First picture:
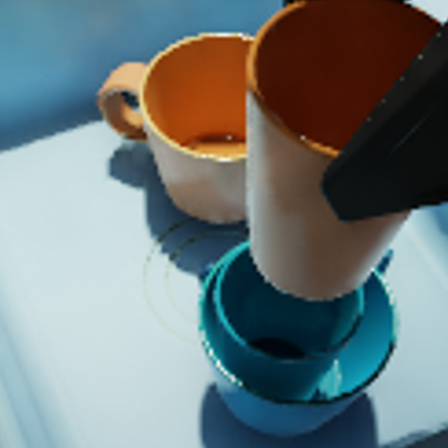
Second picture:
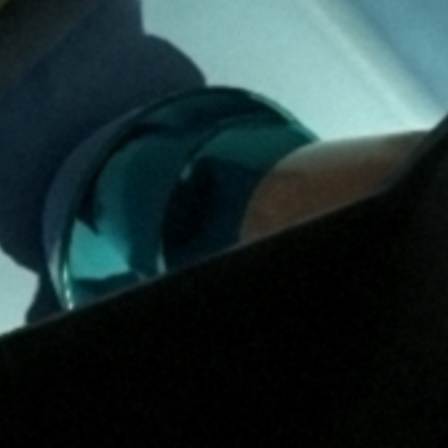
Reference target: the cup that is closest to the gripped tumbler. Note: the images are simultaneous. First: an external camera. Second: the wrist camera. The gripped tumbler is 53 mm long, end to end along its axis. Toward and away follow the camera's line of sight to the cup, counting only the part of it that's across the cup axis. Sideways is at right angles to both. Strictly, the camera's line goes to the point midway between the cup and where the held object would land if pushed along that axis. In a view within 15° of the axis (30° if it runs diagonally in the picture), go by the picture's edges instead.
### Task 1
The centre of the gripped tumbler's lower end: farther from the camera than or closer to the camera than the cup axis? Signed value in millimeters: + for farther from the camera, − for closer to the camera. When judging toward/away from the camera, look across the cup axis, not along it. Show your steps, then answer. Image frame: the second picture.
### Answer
The second picture: leading end at (322, 236), cup at (260, 223)
The first picture: leading end at (312, 247), cup at (289, 295)
Let g be the gap along the axis, d the offset away from the second picture's camera, and s the offset downward in the second picture
s ≈ -0.6 mm
In the second picture it looks 10.1 mm out along the axis: 0.51 g + 0.86 d = 10.1
In the first picture it looks 2.8 mm across the axis (right is positive): -0.88 d + 0.48 s = 2.8
Solving: g = 25.7 mm, d = -3.5 mm
Answer: -3.5
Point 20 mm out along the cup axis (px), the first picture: (299, 252)
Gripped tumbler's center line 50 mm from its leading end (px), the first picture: (360, 82)
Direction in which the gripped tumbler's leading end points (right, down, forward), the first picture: [-0.03, 0.42, 0.91]
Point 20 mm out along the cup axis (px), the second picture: (318, 239)
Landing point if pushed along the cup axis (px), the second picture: (245, 215)
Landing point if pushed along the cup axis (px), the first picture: (298, 303)
